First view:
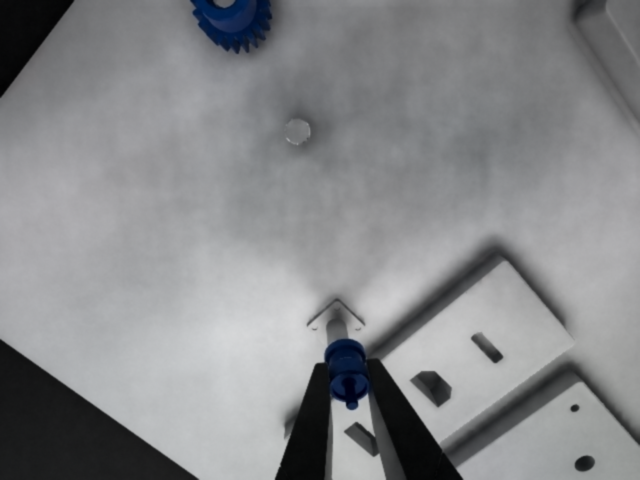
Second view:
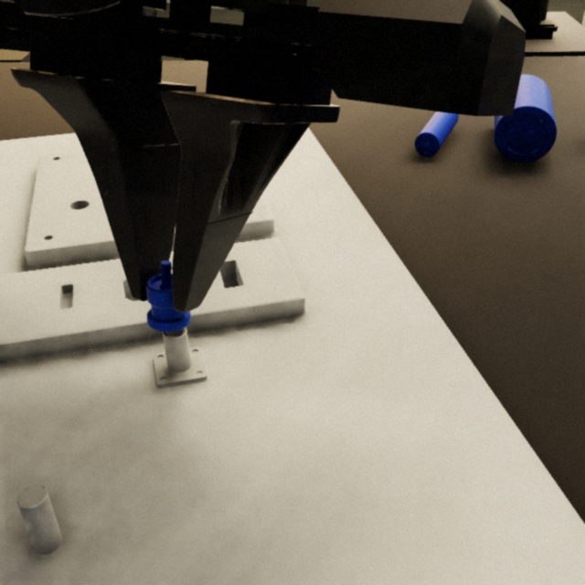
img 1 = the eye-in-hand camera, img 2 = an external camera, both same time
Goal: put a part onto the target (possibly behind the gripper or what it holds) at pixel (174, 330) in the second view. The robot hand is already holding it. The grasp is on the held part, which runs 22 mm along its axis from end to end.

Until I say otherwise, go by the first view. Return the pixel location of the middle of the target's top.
(339, 349)

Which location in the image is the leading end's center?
(344, 354)

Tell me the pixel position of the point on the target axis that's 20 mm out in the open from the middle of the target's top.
(344, 387)

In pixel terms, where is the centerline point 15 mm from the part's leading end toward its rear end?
(349, 387)

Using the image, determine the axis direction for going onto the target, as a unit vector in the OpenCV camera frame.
[-0.02, -0.28, 0.96]

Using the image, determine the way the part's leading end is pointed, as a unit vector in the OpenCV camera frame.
[-0.04, -0.39, 0.92]

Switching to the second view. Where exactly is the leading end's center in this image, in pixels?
(169, 321)

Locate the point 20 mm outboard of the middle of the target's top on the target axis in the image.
(167, 281)

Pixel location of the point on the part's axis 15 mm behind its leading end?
(166, 281)

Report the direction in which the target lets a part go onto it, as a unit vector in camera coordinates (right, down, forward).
[0.02, 0.83, 0.56]

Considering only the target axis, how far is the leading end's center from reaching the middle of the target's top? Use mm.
3 mm

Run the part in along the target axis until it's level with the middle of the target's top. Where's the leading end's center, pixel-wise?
(170, 329)

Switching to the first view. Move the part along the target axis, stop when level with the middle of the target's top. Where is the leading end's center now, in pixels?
(343, 348)

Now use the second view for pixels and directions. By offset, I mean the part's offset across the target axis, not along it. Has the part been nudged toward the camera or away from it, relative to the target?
Away from it

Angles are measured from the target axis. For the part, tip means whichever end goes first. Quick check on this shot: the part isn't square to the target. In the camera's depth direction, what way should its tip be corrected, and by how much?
Away from the camera, 6°

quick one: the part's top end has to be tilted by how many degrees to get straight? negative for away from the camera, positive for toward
+6°

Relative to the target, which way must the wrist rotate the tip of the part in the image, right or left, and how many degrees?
Right, 4 degrees

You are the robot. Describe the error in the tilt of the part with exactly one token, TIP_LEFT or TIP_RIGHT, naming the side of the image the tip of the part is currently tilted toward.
TIP_LEFT
